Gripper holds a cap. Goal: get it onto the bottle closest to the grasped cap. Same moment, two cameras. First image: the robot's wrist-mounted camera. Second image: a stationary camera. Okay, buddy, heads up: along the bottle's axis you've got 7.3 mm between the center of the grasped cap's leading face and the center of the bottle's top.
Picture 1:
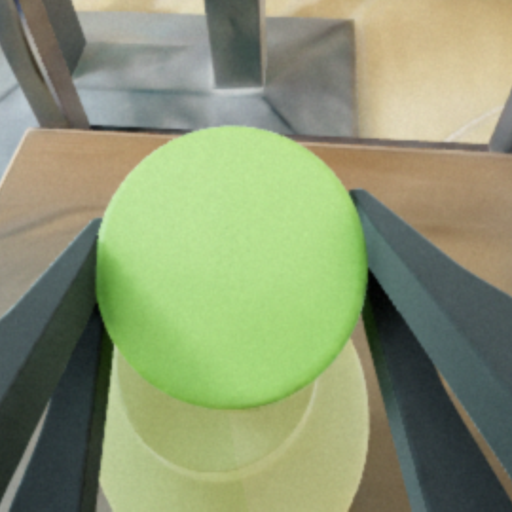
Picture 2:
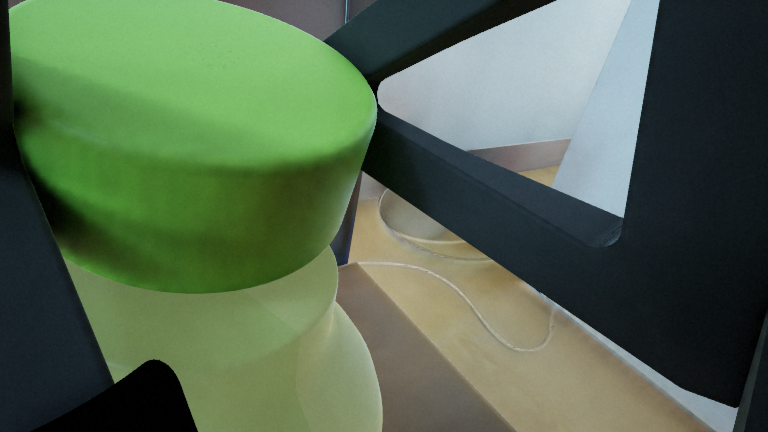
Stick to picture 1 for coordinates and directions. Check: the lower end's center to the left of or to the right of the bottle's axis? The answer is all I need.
Right

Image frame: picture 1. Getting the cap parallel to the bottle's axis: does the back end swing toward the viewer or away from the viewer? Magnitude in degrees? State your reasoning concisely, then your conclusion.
Lower end at (235, 275)
20 mm back along its center line: (229, 250)
If it were straight, that would be at (228, 229)
The difference has a component of 19.7 px toward the viewer
At about 5.23 px/mm, that's 19.7 / 5.23 = 3.8 mm
Its back end leans asin(3.8 / 20) = 11° that way, so its lower end points away from the viewer
So: Away, 11°

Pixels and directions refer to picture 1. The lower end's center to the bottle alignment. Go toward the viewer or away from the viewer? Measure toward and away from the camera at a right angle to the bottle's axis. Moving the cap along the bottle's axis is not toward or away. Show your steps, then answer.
Picture 1: lower end at (235, 275), bottle at (215, 346)
Picture 2: lower end at (203, 181), bottle at (205, 261)
Let g be the gap along the axis, d the offset away from picture 1's camera, and s the offset to the right in picture 1
s ≈ 6.9 mm
In picture 1 it looks 11.3 mm out along the axis: 0.31 g + 0.95 d - 0.08 s = 11.3
In picture 2 it looks 13.4 mm out along the axis: 0.78 g + 0.52 d + 0.34 s = 13.4
Solving: g = 7.5 mm, d = 10.0 mm
So: Toward

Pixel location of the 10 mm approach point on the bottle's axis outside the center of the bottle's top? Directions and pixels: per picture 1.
(210, 329)

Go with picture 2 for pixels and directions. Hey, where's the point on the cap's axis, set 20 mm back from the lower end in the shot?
(211, 69)

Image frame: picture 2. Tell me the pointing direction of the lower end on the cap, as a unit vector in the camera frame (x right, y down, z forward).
[-0.31, 0.73, 0.61]

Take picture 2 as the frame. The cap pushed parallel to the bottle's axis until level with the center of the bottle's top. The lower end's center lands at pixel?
(204, 217)

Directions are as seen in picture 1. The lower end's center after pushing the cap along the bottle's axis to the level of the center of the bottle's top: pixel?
(237, 289)

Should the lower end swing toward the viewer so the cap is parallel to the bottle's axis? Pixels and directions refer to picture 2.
Yes

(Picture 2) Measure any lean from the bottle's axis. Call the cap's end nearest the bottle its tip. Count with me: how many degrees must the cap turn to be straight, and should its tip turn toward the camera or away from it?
10 degrees, toward the camera.
